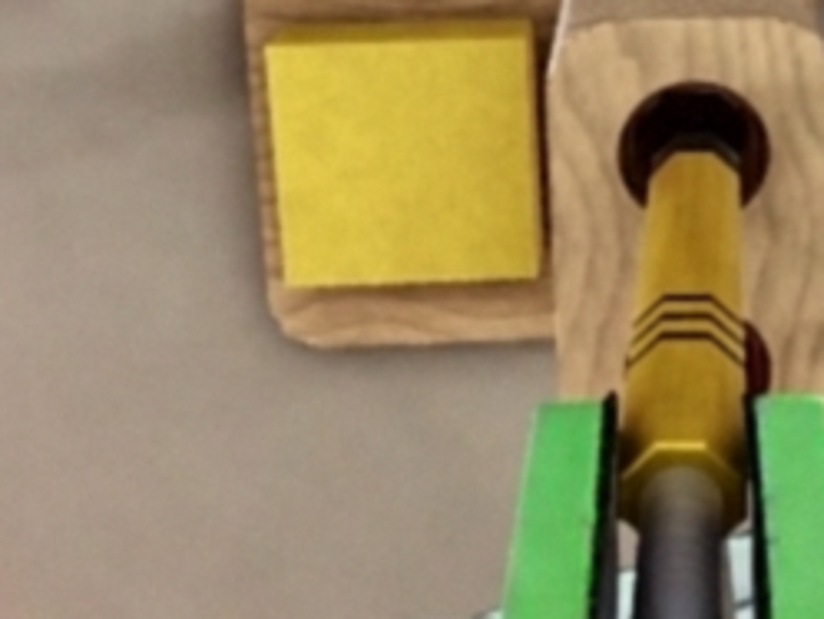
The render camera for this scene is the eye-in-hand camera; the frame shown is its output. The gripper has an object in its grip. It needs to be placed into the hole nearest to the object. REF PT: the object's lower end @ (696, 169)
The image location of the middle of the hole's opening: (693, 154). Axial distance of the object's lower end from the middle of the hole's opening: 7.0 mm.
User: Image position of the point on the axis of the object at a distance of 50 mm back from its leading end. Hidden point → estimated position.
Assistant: (687, 355)
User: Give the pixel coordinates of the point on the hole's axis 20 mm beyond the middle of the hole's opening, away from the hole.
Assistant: (700, 205)
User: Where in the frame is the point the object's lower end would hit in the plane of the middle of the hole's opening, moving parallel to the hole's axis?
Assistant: (693, 152)
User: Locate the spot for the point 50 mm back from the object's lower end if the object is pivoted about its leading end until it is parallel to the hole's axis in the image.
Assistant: (716, 334)
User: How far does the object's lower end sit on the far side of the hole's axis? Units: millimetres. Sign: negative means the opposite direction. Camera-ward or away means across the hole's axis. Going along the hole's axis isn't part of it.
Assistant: -0.2
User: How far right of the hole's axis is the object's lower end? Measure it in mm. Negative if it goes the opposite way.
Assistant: 0.0
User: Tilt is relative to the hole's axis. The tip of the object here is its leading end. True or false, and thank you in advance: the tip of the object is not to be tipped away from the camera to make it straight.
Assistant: False
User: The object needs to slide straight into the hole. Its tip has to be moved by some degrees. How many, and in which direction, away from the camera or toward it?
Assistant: 3 degrees, away from the camera.
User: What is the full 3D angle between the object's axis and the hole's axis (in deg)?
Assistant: 5°
